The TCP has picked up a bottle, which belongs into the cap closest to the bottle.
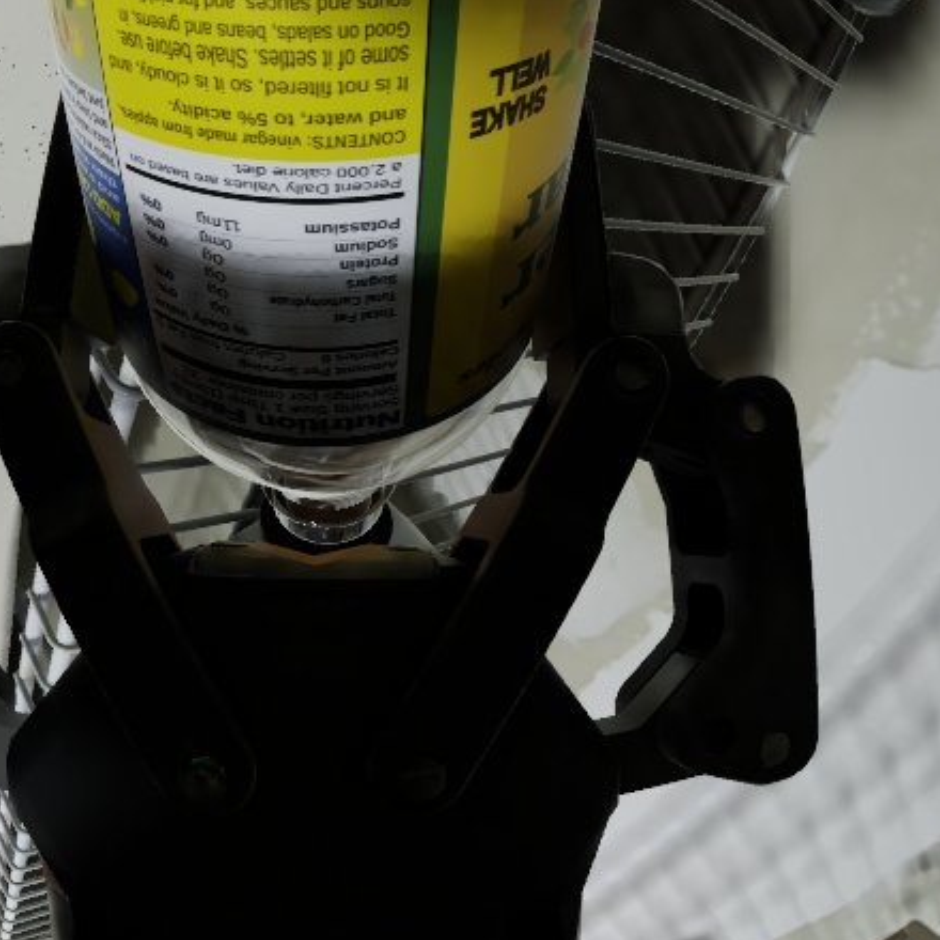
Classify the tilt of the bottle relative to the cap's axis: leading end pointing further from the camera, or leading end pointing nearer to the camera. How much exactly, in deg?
further, 7°
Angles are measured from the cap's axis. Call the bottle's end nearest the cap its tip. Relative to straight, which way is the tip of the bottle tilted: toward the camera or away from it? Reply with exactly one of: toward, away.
away
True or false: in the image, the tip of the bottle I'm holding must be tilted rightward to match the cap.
False
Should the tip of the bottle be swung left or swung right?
It should be swung left.
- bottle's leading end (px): [328, 499]
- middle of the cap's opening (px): [326, 517]
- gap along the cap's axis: 4.1 mm
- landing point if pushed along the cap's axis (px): [326, 509]
